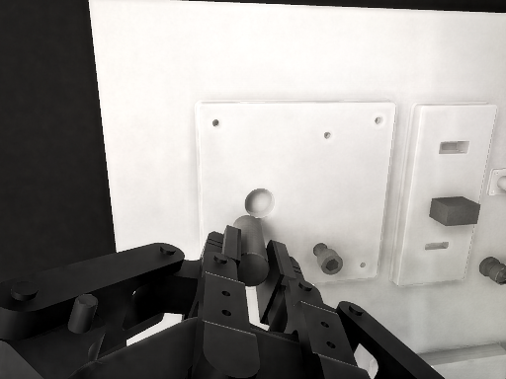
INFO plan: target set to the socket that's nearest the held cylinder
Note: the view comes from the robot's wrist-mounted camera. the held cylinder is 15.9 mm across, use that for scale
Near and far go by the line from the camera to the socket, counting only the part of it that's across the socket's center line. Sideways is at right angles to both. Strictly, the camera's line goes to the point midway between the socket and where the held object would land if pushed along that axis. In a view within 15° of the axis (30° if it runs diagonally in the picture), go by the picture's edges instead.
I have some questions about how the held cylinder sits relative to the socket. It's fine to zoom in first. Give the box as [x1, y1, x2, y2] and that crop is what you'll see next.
[160, 150, 320, 310]
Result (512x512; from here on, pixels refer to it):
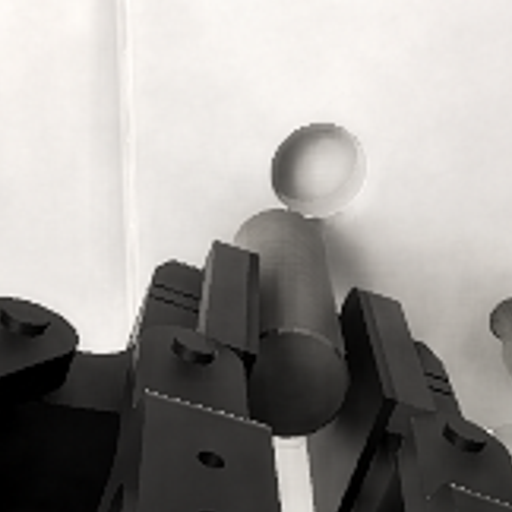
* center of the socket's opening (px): (319, 170)
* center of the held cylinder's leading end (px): (278, 252)
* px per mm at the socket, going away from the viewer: 5.3
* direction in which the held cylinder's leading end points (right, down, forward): [-0.04, -0.25, 0.97]
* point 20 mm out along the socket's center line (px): (344, 212)
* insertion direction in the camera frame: [-0.19, -0.30, 0.94]
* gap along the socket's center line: 10 mm
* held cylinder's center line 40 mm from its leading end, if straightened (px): (327, 365)
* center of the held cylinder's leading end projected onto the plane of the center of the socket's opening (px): (268, 231)
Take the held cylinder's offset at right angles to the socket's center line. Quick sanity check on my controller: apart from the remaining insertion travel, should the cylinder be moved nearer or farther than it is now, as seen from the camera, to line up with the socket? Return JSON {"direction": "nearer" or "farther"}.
{"direction": "nearer"}
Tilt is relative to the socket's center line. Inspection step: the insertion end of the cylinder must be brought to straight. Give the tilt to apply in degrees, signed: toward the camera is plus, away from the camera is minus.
6°
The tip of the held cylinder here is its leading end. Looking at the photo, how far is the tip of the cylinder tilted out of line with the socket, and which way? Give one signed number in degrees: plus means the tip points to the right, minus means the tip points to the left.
6°
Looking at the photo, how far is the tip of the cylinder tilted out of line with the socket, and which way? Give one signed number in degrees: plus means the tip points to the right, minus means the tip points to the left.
6°
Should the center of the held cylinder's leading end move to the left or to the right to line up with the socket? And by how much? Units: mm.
right, 13 mm
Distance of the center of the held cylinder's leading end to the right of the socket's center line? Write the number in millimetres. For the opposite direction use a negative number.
-13
